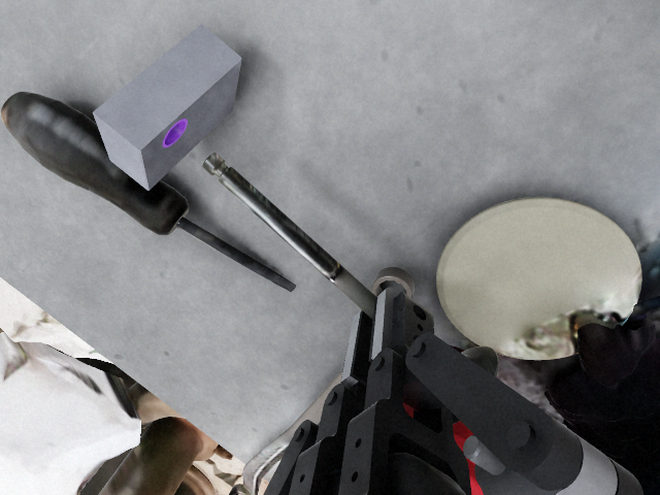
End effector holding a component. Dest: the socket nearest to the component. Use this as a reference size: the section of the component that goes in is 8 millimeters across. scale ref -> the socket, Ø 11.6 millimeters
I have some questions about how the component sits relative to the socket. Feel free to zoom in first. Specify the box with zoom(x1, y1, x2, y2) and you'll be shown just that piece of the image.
zoom(140, 80, 300, 240)
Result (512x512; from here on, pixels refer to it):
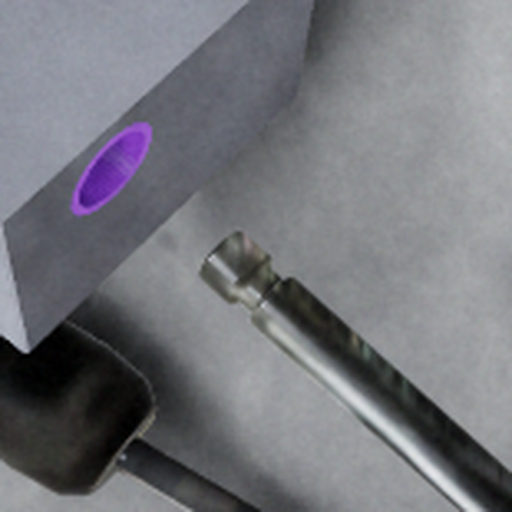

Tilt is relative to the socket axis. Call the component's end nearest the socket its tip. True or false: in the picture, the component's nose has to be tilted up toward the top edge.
False

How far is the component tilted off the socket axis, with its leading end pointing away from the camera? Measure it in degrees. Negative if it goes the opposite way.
1.0
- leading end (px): (220,253)
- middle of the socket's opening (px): (112,169)
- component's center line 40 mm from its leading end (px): (463,471)
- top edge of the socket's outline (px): (142,132)
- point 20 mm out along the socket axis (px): (241,274)
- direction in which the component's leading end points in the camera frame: [-0.74, -0.67, -0.05]
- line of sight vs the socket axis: 71.0°
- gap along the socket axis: 16.5 mm
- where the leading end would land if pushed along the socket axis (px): (113,166)
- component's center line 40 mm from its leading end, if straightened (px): (473,460)
